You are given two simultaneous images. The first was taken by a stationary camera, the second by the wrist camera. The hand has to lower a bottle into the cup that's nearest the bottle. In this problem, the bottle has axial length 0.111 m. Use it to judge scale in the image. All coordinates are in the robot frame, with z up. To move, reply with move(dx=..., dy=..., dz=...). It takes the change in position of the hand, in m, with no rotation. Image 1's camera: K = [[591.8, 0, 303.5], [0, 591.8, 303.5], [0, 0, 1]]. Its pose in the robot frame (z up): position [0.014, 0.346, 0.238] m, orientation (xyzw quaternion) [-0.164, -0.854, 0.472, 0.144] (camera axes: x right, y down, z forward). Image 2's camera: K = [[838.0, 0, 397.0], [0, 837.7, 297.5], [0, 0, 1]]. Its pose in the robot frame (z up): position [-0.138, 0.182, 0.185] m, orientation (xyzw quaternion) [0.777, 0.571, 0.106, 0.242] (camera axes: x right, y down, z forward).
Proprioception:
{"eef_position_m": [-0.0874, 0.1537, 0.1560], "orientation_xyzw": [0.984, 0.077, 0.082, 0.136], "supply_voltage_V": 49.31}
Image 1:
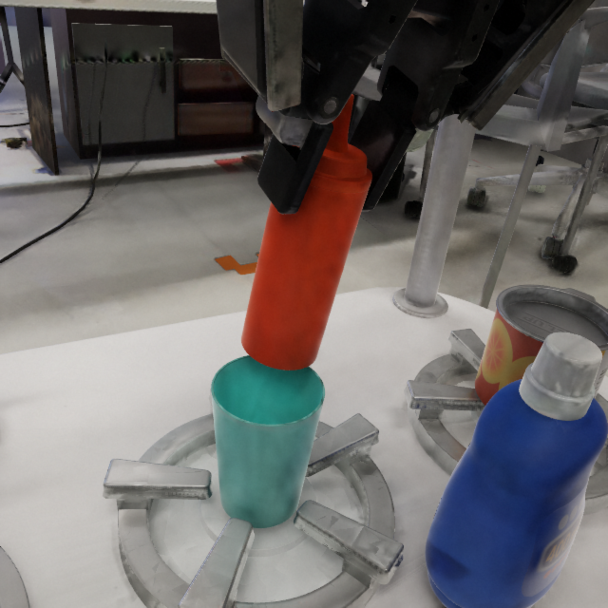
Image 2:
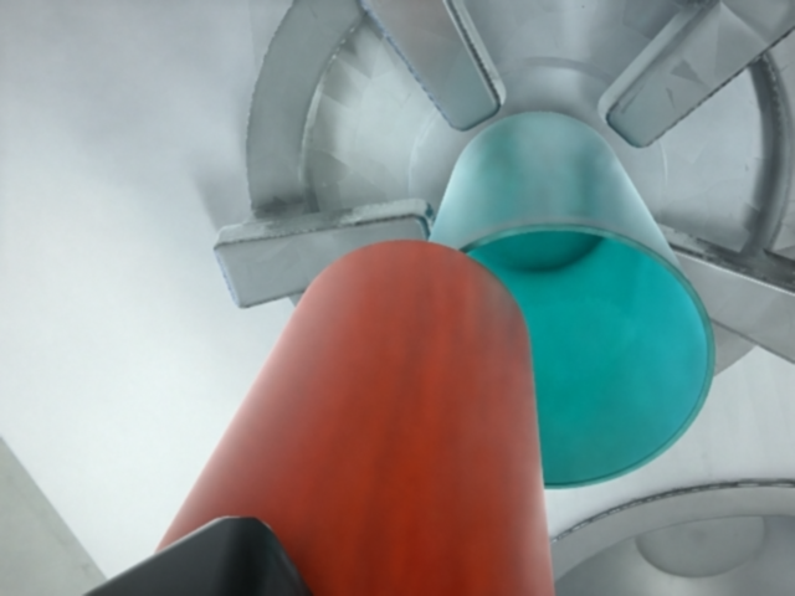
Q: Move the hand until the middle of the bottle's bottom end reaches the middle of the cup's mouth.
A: move(dx=0.0118, dy=0.0176, dz=-0.0065)
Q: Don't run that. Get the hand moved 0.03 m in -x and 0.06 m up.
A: move(dx=-0.0300, dy=0.0000, dz=0.0600)
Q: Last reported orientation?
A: [0.984, 0.077, 0.082, 0.136]
